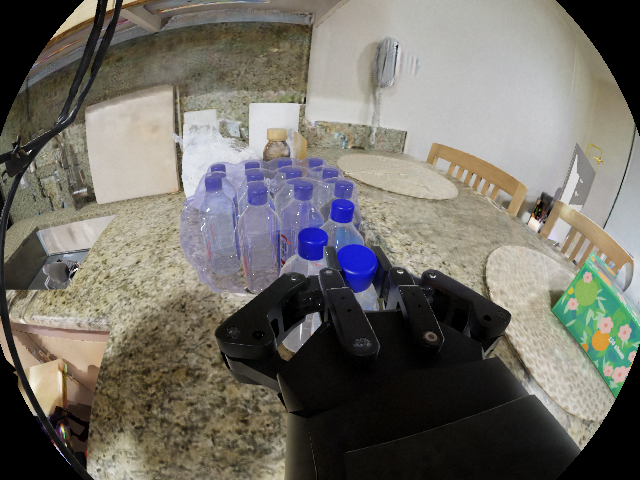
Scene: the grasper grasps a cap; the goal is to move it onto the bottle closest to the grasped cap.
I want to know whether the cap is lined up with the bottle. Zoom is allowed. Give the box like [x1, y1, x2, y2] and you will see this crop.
[300, 230, 400, 330]
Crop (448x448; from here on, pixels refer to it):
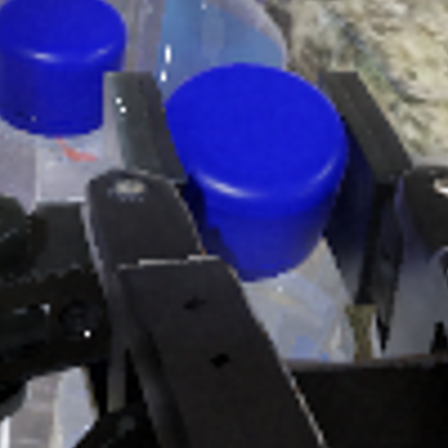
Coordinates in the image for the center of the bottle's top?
(288, 259)
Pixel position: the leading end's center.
(237, 206)
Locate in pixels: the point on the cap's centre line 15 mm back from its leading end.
(250, 147)
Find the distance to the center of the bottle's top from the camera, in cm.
17.2 cm
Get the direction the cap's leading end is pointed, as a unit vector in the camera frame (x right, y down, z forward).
[-0.03, 0.71, 0.71]
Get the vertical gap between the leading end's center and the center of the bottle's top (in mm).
7
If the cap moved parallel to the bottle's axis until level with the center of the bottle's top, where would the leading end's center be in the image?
(229, 238)
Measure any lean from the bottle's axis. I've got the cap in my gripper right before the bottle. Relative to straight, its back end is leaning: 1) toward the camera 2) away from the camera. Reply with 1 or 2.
1
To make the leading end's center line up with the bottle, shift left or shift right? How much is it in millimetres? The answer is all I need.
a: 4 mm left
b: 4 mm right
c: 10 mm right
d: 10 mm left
c
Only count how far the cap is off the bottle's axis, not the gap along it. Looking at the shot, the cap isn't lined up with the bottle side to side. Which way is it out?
Left
